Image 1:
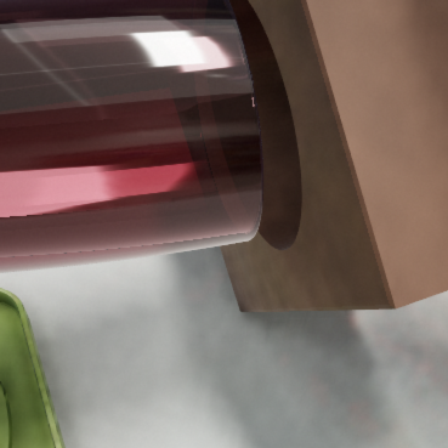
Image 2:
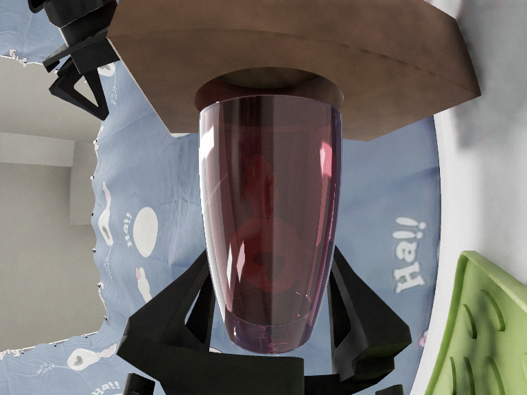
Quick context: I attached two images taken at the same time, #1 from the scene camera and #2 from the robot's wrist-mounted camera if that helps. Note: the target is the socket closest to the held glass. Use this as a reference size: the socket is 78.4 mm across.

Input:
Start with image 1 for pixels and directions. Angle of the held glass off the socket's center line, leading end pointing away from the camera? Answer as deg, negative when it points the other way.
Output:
-1

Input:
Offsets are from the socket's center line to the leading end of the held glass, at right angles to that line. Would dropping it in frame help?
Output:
Yes

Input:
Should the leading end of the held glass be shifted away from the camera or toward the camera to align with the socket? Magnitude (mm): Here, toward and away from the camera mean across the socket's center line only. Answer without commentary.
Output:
2.7 mm toward

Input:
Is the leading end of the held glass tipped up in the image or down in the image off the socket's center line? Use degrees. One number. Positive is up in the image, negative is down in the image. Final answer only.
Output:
-5
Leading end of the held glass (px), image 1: [223, 116]
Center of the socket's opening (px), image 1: [248, 126]
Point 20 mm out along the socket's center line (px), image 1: [182, 138]
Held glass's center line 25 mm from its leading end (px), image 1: [135, 124]
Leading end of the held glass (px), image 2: [270, 118]
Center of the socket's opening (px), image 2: [268, 104]
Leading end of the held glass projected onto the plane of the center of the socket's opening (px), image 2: [270, 108]
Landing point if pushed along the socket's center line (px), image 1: [242, 113]
